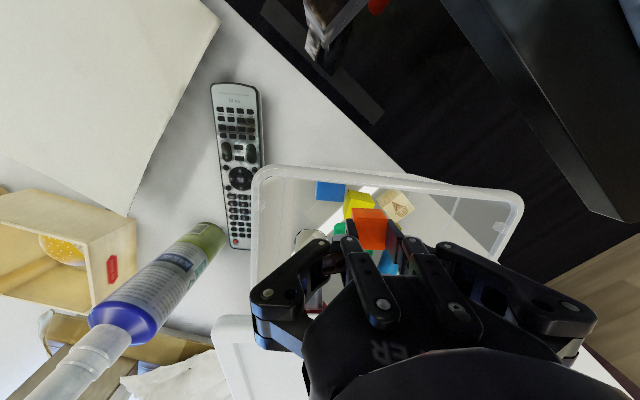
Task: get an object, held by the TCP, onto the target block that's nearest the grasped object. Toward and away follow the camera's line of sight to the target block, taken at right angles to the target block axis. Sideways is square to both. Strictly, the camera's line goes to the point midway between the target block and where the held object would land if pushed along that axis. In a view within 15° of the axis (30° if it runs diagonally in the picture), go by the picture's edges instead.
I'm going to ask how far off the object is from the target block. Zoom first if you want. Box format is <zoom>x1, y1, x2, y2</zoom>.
<zoom>310, 170, 410, 270</zoom>
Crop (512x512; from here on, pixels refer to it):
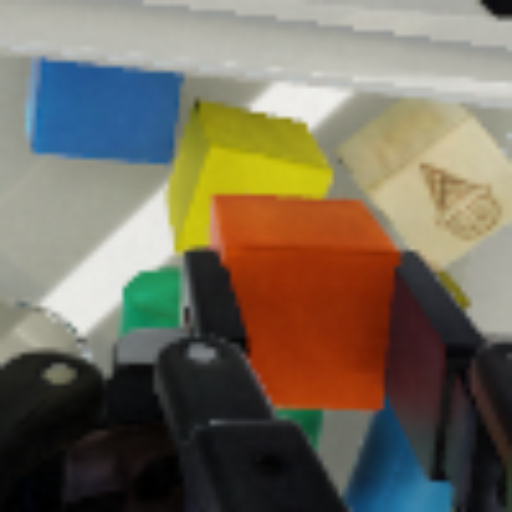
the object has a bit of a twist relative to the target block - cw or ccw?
ccw
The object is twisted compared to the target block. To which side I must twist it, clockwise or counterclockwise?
Clockwise
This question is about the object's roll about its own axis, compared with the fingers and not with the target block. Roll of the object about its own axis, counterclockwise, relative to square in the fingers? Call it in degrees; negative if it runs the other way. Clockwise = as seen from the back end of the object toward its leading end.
-1.4
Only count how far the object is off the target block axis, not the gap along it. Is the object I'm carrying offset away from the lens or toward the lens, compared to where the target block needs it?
It's offset toward the lens.
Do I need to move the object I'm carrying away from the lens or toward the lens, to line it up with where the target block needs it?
I need to move it away from the lens.
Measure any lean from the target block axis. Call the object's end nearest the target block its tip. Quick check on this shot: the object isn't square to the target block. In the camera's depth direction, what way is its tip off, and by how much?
Away from the camera, 7.3°
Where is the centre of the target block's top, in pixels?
[254, 214]
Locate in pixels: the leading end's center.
[280, 267]
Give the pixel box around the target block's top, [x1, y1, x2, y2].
[174, 144, 337, 281]
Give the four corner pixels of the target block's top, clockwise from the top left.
[209, 144], [337, 171], [296, 281], [174, 256]
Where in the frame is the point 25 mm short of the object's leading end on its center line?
[307, 323]
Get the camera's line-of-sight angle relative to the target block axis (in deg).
28.4°
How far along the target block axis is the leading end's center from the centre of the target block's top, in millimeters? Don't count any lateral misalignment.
Can't tell exactly from this far: probably 37 to 61 mm. A closer look would settle it.
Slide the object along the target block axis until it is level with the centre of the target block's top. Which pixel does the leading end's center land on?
[242, 183]
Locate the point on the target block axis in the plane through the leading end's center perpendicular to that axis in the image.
[293, 303]
